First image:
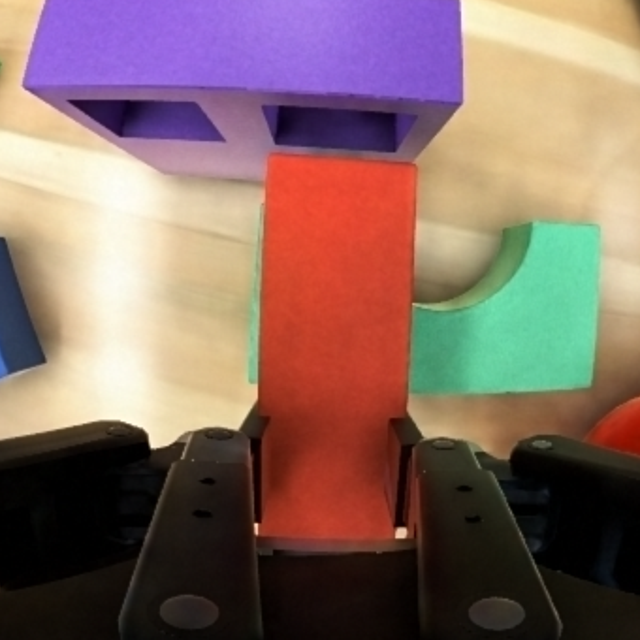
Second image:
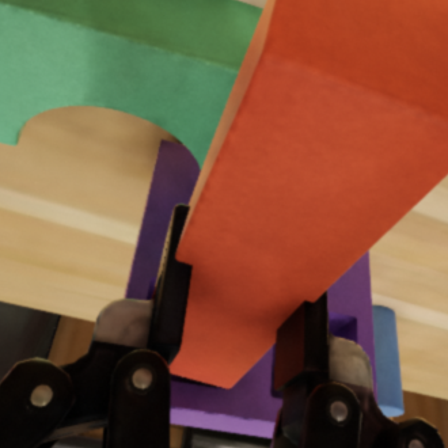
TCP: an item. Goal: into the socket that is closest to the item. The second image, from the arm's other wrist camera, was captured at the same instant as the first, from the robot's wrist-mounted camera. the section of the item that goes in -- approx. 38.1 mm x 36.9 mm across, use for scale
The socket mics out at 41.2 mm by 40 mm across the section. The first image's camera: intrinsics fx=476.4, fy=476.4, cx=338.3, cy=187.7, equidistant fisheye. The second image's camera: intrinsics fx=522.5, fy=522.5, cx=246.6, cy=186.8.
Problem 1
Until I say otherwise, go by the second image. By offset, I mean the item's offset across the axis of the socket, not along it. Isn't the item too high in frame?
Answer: No
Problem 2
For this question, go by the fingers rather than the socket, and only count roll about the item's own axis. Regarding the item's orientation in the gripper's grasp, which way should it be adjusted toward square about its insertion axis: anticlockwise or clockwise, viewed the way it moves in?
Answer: Anticlockwise
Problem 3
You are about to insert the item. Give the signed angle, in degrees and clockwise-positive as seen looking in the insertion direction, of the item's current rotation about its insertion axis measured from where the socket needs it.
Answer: +6°
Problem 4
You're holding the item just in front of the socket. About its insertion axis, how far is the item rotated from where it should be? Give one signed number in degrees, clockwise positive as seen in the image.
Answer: +6°
